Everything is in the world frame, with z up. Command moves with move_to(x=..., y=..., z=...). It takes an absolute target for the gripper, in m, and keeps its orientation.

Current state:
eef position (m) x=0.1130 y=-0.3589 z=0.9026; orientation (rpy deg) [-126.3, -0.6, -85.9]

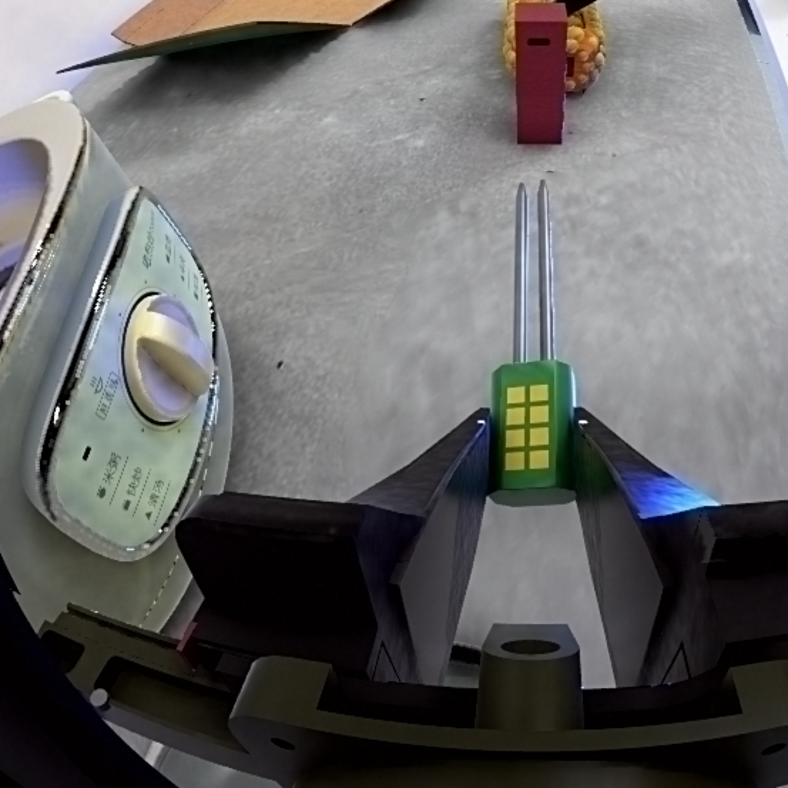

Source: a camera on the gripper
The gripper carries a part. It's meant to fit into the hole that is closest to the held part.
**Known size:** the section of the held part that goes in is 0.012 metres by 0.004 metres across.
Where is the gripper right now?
x=0.1130 y=-0.3589 z=0.9026
